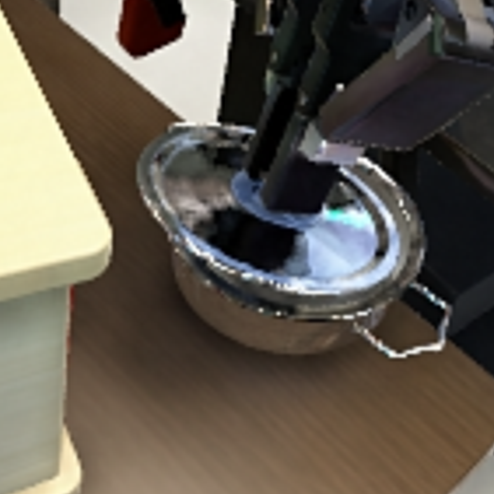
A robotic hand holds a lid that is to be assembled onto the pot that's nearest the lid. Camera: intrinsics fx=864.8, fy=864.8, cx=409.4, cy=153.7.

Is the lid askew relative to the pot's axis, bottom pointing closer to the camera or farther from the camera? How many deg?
11.4° closer

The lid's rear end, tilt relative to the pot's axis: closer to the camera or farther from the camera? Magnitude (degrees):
11.4° farther

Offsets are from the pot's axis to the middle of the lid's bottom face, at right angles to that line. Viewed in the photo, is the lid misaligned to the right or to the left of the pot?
Left

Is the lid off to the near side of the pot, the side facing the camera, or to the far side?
near

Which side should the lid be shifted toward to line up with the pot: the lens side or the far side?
the far side

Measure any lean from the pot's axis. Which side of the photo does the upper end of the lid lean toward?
The right.

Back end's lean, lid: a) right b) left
a
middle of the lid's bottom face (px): (273, 205)
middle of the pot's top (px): (299, 215)
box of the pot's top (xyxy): [164, 131, 426, 319]
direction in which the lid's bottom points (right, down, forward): [-0.41, 0.82, 0.41]
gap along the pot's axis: 15 mm
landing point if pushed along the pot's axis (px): (266, 234)
